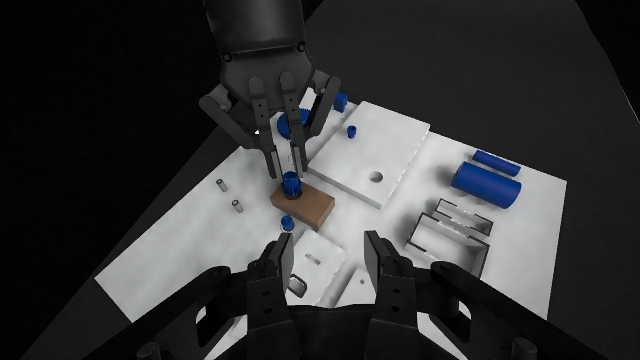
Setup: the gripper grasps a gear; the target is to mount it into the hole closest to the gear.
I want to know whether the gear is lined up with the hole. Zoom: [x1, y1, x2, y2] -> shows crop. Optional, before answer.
[240, 140, 340, 240]
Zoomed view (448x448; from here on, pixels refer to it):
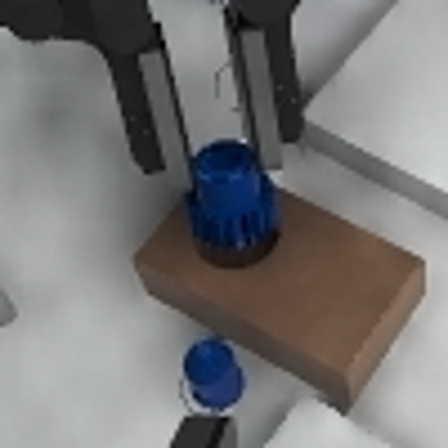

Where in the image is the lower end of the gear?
(233, 220)

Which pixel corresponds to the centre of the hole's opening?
(236, 230)

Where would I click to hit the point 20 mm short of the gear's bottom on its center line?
(223, 160)

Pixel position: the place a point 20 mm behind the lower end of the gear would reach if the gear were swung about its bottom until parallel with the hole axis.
(221, 175)

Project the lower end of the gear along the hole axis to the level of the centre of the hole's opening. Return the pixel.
(237, 232)

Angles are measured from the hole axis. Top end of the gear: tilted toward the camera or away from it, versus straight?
Away

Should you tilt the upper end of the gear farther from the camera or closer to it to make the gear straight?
closer

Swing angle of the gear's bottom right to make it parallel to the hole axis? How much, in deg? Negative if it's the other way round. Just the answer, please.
5
